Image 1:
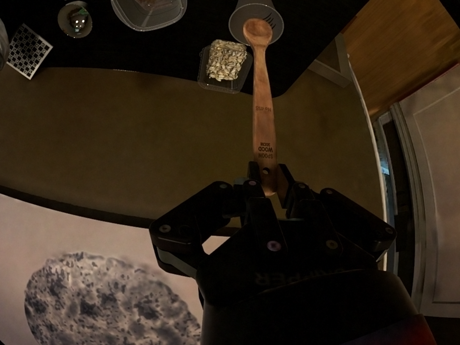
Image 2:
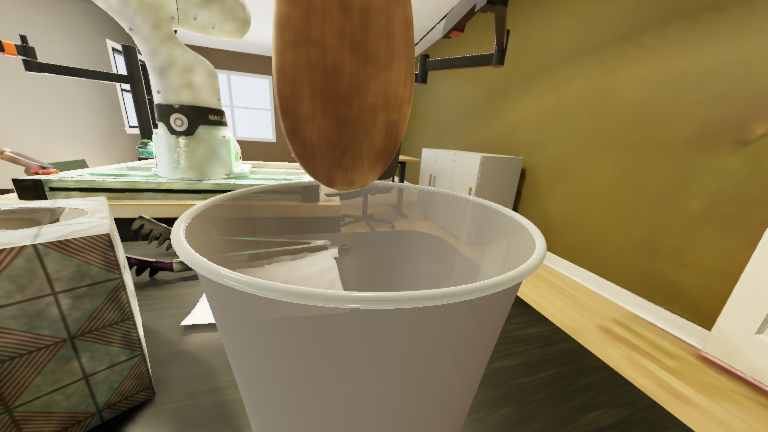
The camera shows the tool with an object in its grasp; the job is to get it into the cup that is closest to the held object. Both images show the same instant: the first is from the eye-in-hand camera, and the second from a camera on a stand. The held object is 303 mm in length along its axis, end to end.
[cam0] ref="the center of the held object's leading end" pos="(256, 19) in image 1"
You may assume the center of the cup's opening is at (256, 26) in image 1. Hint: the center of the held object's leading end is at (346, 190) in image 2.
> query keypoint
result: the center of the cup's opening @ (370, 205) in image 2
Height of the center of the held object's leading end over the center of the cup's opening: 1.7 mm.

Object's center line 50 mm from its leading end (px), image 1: (257, 32)
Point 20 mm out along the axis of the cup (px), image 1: (256, 32)
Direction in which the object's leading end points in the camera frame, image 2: [-0.03, 0.97, 0.24]
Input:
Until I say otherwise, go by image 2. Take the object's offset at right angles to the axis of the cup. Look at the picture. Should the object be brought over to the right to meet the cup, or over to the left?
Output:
right
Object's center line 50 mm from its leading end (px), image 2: (345, 35)
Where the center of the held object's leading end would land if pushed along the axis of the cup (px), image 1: (256, 19)
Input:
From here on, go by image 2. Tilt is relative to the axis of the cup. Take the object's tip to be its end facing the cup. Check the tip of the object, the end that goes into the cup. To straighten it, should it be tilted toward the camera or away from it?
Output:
Away from it
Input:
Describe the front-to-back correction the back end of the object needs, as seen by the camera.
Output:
Leaning toward the camera
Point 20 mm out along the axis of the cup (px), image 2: (373, 140)
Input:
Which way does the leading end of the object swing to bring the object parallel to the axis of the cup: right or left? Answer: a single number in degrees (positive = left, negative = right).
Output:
1
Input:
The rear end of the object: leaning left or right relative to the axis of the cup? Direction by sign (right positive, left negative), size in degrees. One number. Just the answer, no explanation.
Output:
-1
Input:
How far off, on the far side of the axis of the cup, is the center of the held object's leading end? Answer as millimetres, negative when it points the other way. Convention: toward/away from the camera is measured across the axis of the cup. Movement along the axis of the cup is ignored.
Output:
13.8
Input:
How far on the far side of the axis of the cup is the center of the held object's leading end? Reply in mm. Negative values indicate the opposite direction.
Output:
13.8
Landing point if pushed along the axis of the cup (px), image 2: (346, 194)
